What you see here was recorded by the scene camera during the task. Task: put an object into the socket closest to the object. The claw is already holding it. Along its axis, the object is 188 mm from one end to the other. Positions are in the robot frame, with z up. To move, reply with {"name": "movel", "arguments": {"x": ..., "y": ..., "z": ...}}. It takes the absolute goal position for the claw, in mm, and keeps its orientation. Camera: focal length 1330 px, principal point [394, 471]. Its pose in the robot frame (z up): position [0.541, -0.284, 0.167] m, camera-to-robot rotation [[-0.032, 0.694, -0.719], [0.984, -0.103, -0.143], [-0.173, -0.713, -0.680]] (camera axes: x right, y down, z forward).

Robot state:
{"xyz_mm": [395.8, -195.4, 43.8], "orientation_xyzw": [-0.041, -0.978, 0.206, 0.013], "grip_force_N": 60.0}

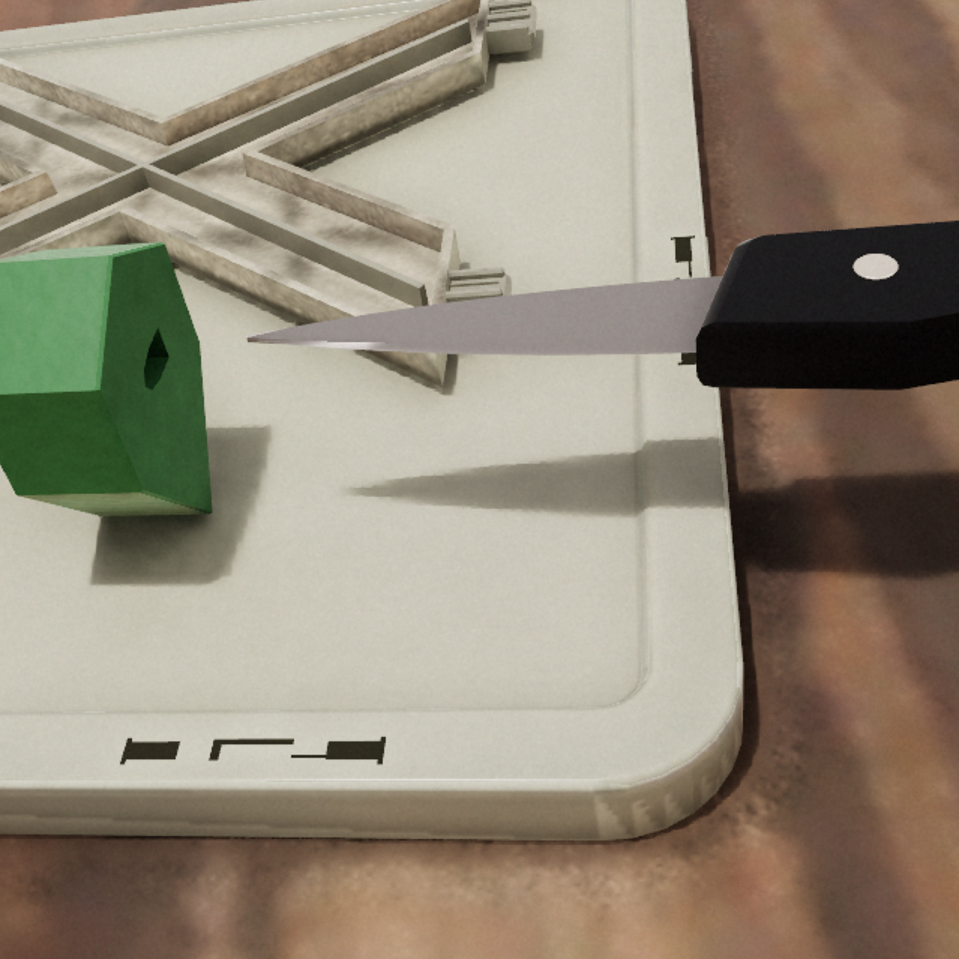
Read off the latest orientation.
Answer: [-0.041, -0.978, 0.206, 0.013]

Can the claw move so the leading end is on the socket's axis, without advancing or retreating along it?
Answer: {"name": "movel", "arguments": {"x": 397.4, "y": -195.6, "z": 41.2}}

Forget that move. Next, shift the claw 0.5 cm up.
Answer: {"name": "movel", "arguments": {"x": 395.8, "y": -195.4, "z": 48.8}}
